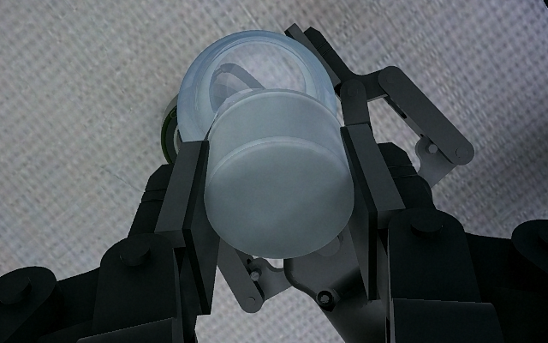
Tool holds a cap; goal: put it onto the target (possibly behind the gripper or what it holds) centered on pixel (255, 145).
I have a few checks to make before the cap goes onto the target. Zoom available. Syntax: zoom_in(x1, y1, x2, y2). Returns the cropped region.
zoom_in(160, 20, 410, 270)
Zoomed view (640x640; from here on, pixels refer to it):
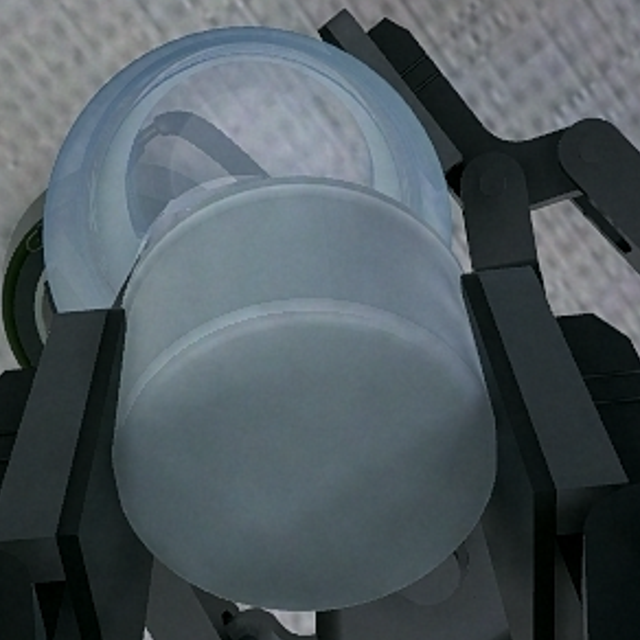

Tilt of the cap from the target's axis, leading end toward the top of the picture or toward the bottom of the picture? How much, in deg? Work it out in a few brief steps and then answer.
Leading end at (297, 337)
20 mm back along its center line: (305, 464)
If it were straight, that would be at (304, 388)
The difference has a component of 79.6 px toward the bottom of the picture
At about 11.72 px/mm, that's 79.6 / 11.72 = 6.8 mm
Its rear end leans asin(6.8 / 20) = 20° that way, so its leading end points toward the top of the picture
Answer: up, 20°

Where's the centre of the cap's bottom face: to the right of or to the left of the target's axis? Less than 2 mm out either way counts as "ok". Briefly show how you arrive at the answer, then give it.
Leading end at (297, 337), target at (245, 322)
Gap along the axis ≈ 7.4 mm
Pushed straight on, it lands at (295, 322)
Its miss has a component of 50.2 px right
Scale that way ≈ 9.84 px/mm
Offset = 50.2 / 9.84 = 5.1 mm
Answer: right

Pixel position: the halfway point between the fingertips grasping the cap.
(304, 408)

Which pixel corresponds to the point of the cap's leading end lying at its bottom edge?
(295, 478)

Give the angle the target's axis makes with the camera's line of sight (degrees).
11°
